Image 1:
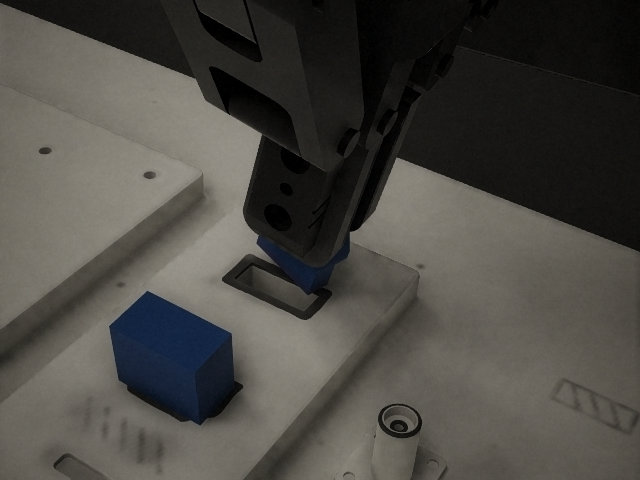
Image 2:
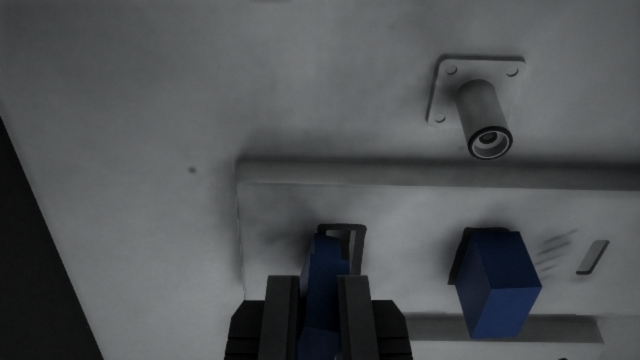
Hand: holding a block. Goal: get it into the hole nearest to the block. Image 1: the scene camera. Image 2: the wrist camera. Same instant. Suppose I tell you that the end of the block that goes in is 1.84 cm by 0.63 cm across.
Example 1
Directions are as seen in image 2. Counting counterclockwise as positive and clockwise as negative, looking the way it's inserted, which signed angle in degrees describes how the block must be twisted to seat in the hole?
13°
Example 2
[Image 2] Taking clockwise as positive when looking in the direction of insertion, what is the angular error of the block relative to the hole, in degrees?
13°
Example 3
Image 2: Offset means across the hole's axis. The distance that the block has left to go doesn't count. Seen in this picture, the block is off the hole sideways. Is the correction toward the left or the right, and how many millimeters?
Toward the right, 5.6 mm
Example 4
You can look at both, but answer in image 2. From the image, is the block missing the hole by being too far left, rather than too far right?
Yes
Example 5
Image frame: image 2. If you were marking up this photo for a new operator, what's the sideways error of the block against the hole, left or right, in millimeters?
Left, 5.6 mm
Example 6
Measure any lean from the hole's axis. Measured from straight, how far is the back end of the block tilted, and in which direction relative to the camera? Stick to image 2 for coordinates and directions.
13°, toward the camera
